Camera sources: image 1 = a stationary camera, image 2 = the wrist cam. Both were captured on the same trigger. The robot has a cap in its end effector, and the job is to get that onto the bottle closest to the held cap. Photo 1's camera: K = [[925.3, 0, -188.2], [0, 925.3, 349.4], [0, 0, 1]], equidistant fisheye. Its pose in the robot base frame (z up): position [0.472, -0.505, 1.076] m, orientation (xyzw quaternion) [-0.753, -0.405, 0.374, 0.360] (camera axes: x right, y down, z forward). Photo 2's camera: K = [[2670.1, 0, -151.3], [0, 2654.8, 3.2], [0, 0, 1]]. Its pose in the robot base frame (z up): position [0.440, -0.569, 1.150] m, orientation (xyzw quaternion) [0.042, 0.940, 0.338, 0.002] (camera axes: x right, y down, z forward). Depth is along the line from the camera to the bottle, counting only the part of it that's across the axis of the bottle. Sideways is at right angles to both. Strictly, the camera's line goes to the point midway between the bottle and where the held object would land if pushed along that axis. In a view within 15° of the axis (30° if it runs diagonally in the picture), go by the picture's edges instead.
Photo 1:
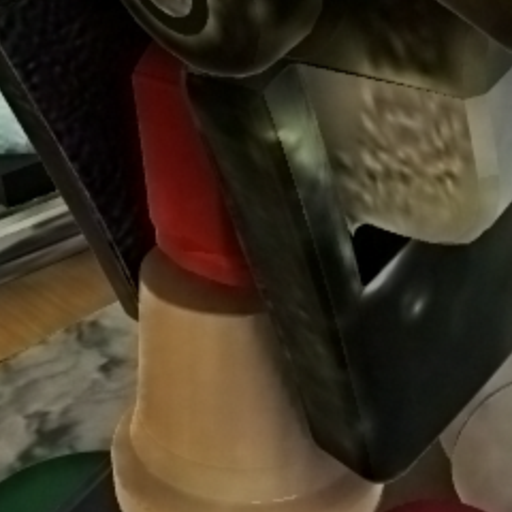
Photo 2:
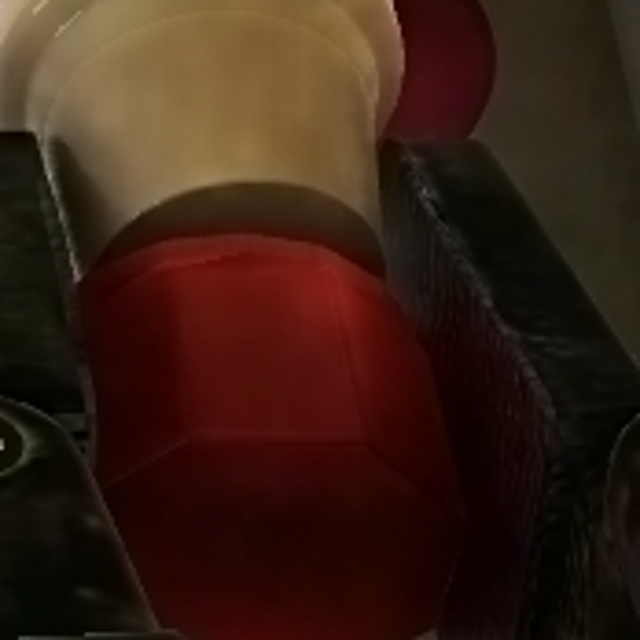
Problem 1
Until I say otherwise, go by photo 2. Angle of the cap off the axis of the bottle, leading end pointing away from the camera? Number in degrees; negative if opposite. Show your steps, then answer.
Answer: Leading end at (215, 372)
10 mm back along its center line: (237, 506)
If it were straight, that would be at (238, 503)
The difference has a component of 2.1 px away from the camera
At about 11.34 px/mm, that's 2.1 / 11.34 = 0.2 mm
Its back end leans asin(0.2 / 10) = 1° that way, so its leading end points toward the camera
Answer: -1
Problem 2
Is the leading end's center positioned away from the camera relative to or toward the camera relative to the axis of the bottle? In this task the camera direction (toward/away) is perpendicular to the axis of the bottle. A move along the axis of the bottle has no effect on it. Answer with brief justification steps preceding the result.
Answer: Photo 2: leading end at (215, 372), bottle at (236, 289)
Photo 1: leading end at (292, 223), bottle at (242, 260)
Let g be the gap along the axis, d the offset away from photo 2's camera, and s the offset to the right in photo 2
s ≈ -2.1 mm
In photo 2 it looks 4.6 mm out along the axis: 0.73 g + 0.69 d + 0.01 s = 4.6
In photo 1 it looks 4.5 mm across the axis (right is positive): 0.59 d - 0.81 s = 4.5
Solving: g = 1.8 mm, d = 4.7 mm
Answer: Away
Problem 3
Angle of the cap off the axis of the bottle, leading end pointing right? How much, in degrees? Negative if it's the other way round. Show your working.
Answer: Leading end at (215, 372)
10 mm back along its center line: (237, 506)
If it were straight, that would be at (238, 503)
The difference has a component of 1.8 px left
At about 17.82 px/mm, that's 1.8 / 17.82 = 0.1 mm
Its back end leans asin(0.1 / 10) = 1° that way, so its leading end points right
Answer: 1
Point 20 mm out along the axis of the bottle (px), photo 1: (216, 21)
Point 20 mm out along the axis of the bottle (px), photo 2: (288, 560)
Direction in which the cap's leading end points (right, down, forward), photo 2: [-0.02, -0.65, 0.76]
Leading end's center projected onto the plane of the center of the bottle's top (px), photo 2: (211, 349)
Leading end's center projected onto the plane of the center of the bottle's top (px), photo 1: (293, 243)
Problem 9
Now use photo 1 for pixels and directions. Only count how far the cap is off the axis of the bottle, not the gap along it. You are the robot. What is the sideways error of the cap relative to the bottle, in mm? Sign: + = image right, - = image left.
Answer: +4.4 mm
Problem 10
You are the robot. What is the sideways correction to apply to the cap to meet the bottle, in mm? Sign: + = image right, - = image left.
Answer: -4.4 mm
